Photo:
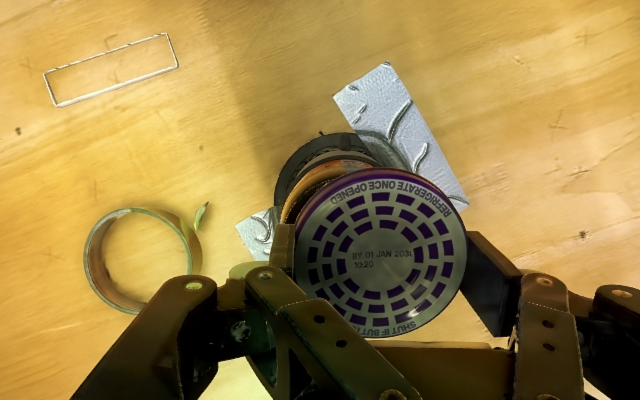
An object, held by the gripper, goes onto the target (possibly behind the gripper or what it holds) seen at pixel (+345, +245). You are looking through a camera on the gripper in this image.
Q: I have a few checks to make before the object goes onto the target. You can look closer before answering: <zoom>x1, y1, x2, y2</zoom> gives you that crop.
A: <zoom>220, 50, 550, 380</zoom>
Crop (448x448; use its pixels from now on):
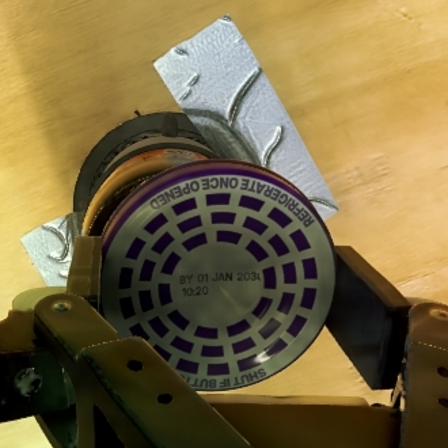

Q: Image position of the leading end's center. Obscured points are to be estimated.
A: (212, 274)

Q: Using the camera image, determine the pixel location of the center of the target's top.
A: (170, 265)

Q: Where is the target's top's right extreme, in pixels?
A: (258, 266)

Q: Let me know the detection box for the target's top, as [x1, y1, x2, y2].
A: [85, 180, 256, 347]

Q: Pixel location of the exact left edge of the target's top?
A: (83, 264)

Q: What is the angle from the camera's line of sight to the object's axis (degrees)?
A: 26°

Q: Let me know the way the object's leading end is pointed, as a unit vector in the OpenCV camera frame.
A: [-0.04, -0.30, 0.95]

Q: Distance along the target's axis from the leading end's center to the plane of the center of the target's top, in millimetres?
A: Can't tell exactly from nearly end-on: about 22 to 43 mm. A side view would help.

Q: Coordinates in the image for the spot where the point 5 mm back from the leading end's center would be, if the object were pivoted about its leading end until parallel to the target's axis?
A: (214, 278)

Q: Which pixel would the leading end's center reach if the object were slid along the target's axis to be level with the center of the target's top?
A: (203, 247)

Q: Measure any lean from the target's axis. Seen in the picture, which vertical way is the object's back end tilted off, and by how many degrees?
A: Down, 10°

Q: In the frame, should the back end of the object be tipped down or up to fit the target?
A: up

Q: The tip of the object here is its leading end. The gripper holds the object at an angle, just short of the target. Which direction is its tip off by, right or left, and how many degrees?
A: Left, 5 degrees

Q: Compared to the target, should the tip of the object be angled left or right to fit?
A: Right.

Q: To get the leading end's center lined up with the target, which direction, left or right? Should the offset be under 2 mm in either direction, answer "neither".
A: left

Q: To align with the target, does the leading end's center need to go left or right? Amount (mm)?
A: left, 11.1 mm

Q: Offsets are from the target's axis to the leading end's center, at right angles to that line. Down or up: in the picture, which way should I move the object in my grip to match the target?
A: down

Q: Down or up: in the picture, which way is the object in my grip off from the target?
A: up

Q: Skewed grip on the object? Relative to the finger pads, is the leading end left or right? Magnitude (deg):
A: 0°
